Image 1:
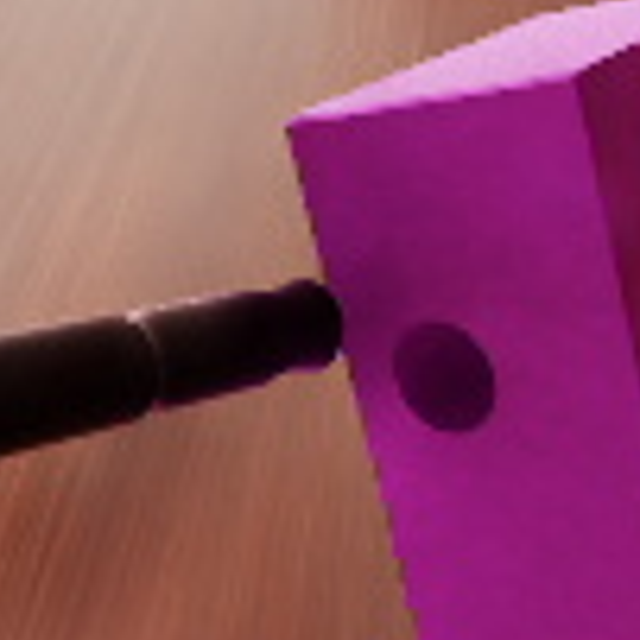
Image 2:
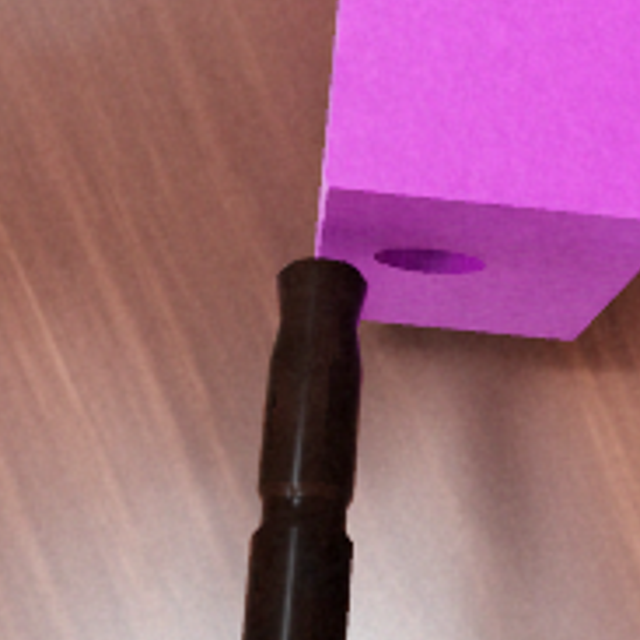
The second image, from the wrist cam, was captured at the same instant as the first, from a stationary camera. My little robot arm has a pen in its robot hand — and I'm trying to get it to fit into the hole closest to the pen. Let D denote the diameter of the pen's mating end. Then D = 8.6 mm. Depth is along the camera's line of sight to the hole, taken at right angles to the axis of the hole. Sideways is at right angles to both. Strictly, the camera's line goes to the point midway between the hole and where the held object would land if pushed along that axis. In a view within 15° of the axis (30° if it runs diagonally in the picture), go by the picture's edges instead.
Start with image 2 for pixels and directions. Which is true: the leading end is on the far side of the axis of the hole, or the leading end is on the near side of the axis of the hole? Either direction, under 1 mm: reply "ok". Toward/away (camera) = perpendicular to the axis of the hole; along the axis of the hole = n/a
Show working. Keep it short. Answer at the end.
Image 2: leading end at (322, 273), hole at (429, 261)
Image 1: leading end at (312, 323), hole at (443, 377)
Let g be the gap along the axis, d the offset away from image 2's camera, and s the offset to the right in image 2
s ≈ -9.4 mm
In image 2 it looks 1.8 mm out along the axis: 0.98 g + 0.21 d + 0.01 s = 1.8
In image 1 it looks -10.0 mm across the axis (down is positive): 0.92 d + 0.38 s = -10.0
Solving: g = 3.4 mm, d = -7.0 mm
Final answer: Near side
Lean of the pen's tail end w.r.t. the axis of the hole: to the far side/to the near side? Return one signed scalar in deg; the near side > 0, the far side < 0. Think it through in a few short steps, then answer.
If it were straight, the pen would be seen about 78° from end-on
It's seen about 67° from end-on
Its tail end leans 78 - 67 = 11° to the near side, so its leading end points to the far side
Final answer: +11
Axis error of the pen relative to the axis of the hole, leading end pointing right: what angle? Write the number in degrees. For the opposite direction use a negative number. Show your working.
Leading end at (322, 273)
20 mm back along its center line: (305, 494)
If it were straight, that would be at (301, 502)
The difference has a component of 4.8 px right
At about 11.85 px/mm, that's 4.8 / 11.85 = 0.4 mm
Its tail end leans asin(0.4 / 20) = 1° that way, so its leading end points left
Final answer: -1
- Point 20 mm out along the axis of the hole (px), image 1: (302, 469)
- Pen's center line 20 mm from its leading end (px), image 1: (152, 360)
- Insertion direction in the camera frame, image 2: [0.08, -0.98, 0.15]
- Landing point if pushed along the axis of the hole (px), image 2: (326, 234)
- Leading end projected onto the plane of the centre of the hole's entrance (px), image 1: (335, 310)
